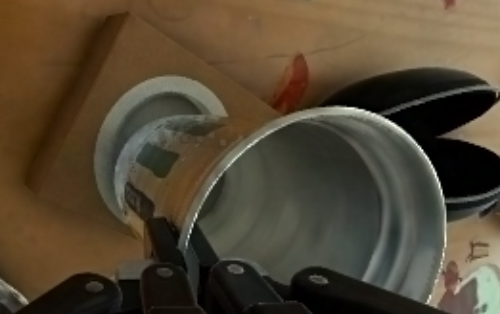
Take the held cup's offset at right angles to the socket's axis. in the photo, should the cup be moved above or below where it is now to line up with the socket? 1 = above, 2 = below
1

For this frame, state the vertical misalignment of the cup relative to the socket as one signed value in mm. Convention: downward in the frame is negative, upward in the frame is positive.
-10 mm

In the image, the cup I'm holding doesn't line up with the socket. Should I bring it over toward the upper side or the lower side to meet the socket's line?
upper

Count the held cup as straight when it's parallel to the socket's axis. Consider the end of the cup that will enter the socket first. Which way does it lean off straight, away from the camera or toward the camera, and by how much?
Away from the camera, 8°

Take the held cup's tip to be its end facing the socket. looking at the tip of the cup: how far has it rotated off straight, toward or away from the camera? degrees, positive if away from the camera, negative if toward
+8°

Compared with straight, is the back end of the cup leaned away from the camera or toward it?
Toward the camera

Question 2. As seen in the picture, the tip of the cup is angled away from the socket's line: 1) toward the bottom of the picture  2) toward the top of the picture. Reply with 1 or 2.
2
